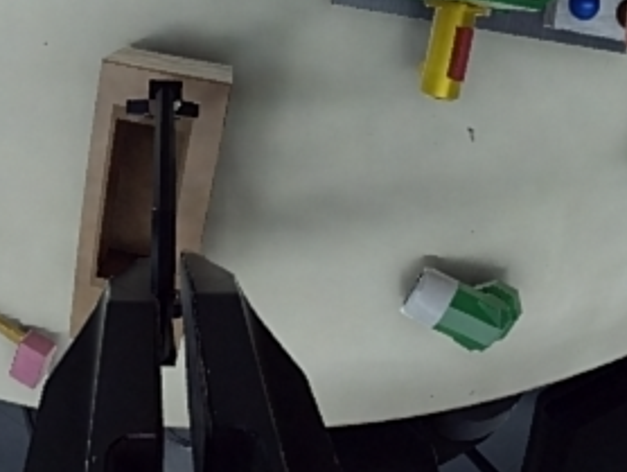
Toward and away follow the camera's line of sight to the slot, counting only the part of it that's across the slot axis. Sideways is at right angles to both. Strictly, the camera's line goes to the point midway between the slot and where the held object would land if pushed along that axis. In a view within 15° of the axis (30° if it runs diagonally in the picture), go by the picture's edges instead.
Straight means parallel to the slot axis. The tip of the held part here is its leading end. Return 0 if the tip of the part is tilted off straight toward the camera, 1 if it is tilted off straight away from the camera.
1
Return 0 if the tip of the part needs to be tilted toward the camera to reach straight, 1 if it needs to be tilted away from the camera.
0
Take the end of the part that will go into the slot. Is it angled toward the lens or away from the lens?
Away from the lens
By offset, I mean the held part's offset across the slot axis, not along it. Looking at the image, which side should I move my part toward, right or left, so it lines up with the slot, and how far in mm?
Left, 6.0 mm
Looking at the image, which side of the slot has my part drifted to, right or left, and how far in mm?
Right, 6.0 mm
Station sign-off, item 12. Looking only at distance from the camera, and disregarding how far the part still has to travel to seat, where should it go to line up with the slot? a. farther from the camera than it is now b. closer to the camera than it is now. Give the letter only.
a
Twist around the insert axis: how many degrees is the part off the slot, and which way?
8°, counterclockwise
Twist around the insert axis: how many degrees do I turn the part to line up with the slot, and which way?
8°, clockwise
